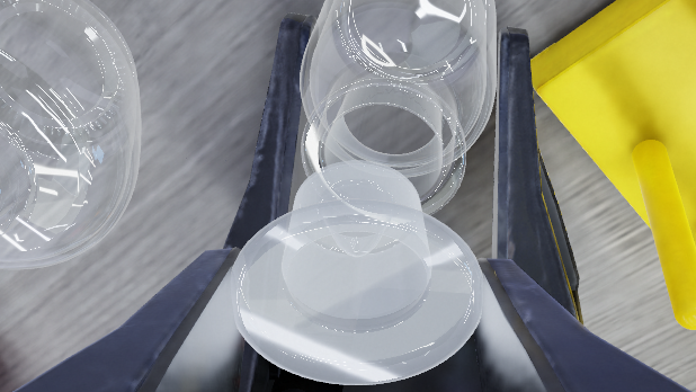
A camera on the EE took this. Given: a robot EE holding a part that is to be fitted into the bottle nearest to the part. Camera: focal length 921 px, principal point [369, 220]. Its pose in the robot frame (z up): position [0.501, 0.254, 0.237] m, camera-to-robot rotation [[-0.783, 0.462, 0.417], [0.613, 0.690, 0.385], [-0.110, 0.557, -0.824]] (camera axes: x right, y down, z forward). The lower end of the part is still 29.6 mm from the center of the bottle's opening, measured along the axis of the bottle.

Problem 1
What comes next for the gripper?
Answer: Swing the part's tail end 8 degrees left and 7 degrees toward the camera, pivoting on its leading end. Move the part 2.6 mm right and 7.0 mm away from the camera. Then push it straight in.
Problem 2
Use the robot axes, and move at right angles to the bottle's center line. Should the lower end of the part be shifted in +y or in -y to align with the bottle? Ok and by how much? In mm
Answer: +y, 6.6 mm
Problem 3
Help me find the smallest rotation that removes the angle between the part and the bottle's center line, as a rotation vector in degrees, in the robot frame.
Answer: [11, 0, 0]
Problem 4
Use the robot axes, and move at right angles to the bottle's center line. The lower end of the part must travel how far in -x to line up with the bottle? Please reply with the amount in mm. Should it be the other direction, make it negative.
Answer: -3.5
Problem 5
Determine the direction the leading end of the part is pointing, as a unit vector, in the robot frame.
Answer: [0.00, -0.19, -0.98]
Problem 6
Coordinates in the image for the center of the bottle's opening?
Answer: [382, 159]
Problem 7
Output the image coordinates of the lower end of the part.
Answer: [357, 209]
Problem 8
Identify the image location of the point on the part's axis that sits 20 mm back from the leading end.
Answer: [356, 297]
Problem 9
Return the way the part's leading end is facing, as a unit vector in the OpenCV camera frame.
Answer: [-0.01, -0.68, 0.74]
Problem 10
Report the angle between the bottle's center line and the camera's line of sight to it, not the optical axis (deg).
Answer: 31 degrees
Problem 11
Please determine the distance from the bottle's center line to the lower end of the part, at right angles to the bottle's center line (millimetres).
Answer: 7.5 mm
